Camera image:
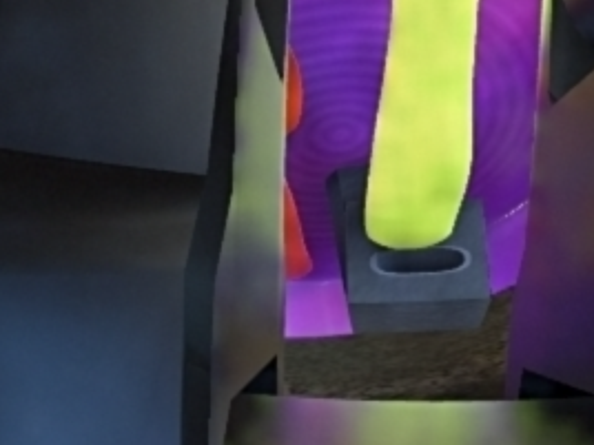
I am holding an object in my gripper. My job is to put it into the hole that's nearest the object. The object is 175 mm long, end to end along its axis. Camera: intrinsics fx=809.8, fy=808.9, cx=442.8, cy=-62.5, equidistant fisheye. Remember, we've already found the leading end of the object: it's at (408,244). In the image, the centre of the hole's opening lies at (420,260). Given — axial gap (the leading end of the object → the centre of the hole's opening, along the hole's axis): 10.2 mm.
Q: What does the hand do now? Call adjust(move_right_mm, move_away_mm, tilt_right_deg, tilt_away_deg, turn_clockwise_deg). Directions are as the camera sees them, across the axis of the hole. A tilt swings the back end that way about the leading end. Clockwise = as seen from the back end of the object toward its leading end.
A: adjust(3.1, -0.4, -1, -6, 0)
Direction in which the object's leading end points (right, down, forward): [-0.08, 0.72, 0.69]
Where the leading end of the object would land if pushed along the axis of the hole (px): (407,257)
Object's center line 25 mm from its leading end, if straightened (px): (411,204)
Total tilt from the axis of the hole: 5.7°
